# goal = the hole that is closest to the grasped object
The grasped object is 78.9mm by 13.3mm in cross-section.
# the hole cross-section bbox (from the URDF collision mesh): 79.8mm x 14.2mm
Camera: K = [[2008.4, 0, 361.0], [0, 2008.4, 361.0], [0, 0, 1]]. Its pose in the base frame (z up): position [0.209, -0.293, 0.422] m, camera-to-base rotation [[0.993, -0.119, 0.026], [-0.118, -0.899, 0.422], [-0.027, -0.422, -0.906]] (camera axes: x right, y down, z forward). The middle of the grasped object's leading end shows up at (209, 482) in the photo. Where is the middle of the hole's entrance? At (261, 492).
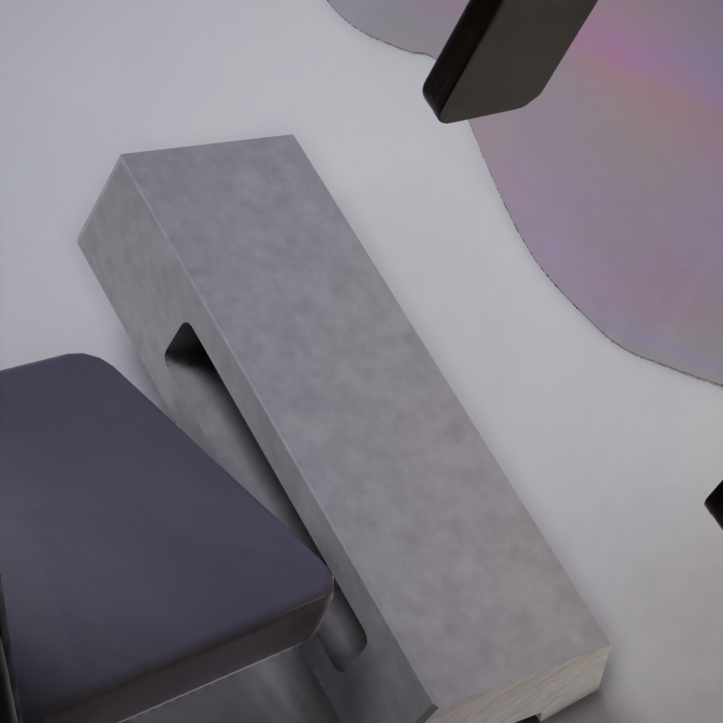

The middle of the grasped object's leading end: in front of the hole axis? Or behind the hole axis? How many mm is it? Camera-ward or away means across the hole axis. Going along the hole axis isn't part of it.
In front, 4.1 mm
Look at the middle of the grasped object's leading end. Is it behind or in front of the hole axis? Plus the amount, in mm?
In front, 4.1 mm
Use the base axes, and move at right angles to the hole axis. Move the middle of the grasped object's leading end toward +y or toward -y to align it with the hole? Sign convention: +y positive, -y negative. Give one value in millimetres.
-3.0
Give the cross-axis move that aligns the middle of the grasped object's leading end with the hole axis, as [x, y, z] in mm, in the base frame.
[-1.9, -3.0, -4.8]
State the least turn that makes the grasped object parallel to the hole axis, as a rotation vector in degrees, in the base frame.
[-1, -7, -6]
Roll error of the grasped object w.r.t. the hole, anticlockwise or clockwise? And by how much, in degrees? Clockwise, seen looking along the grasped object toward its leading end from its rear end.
Anticlockwise, 16°
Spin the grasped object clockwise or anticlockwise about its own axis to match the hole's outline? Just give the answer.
Clockwise
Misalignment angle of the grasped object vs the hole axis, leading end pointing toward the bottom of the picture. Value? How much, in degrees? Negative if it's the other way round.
-4
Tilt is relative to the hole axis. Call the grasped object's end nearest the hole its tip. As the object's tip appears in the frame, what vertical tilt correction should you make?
Tip tilted down
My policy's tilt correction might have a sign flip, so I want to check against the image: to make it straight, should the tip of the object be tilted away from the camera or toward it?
The tip should be tilted toward the camera.
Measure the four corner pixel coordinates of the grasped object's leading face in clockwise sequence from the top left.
(104, 352), (342, 572), (320, 622), (88, 401)
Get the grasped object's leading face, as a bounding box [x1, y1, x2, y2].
[88, 352, 342, 622]
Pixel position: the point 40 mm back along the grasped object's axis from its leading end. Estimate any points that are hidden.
(51, 535)
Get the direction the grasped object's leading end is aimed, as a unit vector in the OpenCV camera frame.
[0.66, -0.19, 0.73]
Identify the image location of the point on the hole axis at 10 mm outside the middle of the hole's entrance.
(220, 502)
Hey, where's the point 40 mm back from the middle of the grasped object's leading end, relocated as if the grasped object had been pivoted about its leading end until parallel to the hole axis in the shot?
(31, 526)
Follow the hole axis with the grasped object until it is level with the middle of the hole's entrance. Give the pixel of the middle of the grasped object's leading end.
(267, 468)
